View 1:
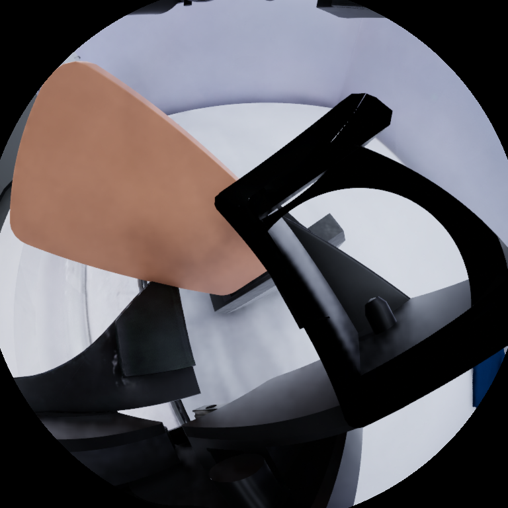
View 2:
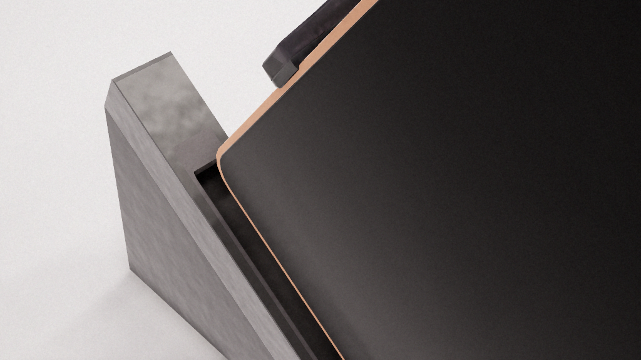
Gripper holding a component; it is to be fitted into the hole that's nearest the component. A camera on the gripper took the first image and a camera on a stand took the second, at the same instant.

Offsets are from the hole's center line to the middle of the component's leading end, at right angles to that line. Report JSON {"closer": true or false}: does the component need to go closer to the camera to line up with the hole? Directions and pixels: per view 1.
{"closer": false}
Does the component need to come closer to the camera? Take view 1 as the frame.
No.
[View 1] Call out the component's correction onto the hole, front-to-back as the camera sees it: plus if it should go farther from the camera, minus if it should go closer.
+2.1 mm
